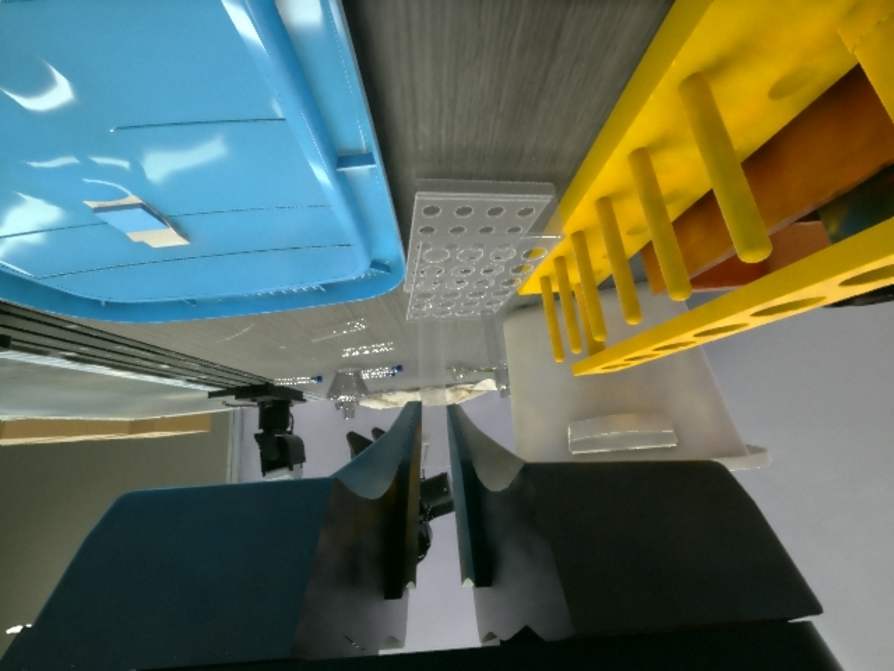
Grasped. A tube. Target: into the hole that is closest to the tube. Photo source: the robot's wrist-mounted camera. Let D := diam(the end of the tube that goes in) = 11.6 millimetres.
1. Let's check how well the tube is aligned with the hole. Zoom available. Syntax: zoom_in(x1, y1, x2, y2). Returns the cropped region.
zoom_in(330, 230, 510, 410)
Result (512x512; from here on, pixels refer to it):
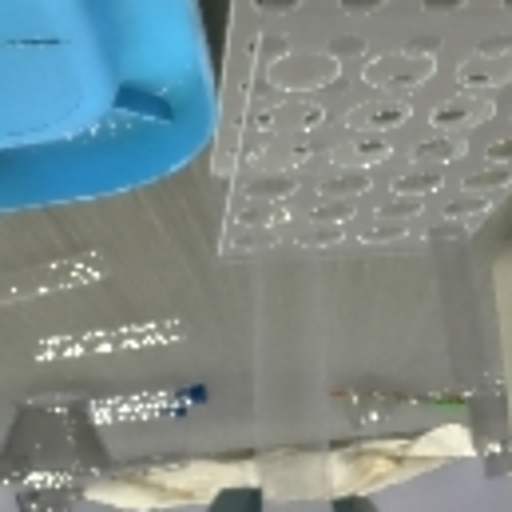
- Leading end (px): [284, 207]
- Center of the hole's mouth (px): [303, 72]
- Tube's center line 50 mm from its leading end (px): [294, 482]
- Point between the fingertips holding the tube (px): [294, 485]
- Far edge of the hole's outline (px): [305, 90]
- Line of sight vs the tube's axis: 59°
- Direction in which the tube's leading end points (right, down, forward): [-0.05, -0.90, 0.43]
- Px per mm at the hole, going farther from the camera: 2.6
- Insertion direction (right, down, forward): [-0.11, -0.96, 0.26]
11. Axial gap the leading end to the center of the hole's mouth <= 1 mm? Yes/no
No
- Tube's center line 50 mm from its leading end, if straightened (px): [313, 490]
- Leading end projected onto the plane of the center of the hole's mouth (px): [270, 77]
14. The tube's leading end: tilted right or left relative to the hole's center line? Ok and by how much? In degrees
Right, 3°
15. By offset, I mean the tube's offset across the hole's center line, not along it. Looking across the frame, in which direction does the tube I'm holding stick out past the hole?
To the left.
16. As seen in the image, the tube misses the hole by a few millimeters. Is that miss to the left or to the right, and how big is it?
To the left, 6.2 mm
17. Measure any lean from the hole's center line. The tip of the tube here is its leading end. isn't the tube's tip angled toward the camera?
no
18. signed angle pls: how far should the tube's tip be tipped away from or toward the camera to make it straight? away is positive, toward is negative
-10°
